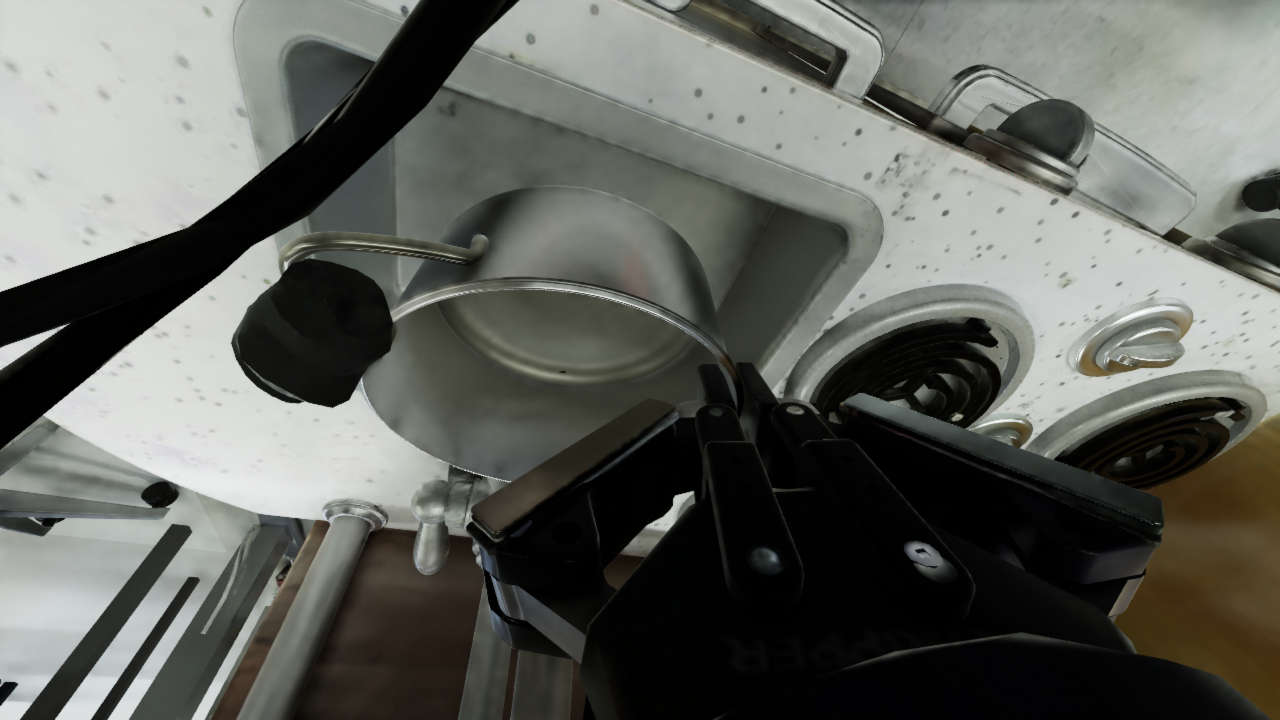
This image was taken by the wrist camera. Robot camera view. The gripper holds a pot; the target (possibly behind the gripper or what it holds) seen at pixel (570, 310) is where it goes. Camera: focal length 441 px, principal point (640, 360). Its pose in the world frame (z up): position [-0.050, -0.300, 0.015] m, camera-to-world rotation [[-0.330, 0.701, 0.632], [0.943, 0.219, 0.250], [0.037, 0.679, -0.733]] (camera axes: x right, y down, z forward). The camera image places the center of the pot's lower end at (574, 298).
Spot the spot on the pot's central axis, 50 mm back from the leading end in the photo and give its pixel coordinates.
(562, 392)

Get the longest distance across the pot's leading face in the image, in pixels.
242 px

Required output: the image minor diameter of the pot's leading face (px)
174 px

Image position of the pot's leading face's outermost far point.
(565, 367)

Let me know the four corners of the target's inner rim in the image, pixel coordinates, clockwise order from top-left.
(276, 25), (862, 234), (708, 443), (332, 372)

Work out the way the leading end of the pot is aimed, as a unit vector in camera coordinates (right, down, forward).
[0.00, -0.79, 0.62]

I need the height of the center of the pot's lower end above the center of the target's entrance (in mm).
14.5 mm

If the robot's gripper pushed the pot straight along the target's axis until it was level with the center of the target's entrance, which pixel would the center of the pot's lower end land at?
(577, 280)

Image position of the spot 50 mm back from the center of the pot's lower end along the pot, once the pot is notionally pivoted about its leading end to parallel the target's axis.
(564, 378)

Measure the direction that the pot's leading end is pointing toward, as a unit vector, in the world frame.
[-0.16, -0.02, -0.99]

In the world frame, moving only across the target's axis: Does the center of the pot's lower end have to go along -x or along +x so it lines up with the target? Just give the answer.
+x

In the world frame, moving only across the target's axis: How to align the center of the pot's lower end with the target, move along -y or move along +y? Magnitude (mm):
+y, 1.1 mm

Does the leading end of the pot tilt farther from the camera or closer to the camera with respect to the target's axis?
Closer

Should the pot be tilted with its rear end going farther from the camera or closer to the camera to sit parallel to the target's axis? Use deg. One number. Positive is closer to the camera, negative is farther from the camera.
9

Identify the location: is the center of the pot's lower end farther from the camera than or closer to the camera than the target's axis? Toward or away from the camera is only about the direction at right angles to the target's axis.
Closer

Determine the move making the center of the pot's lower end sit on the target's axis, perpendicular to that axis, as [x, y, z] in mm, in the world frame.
[17.7, 1.1, 0.0]

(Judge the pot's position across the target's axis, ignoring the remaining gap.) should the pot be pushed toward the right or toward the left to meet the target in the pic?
toward the left

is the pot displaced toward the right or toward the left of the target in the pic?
toward the right
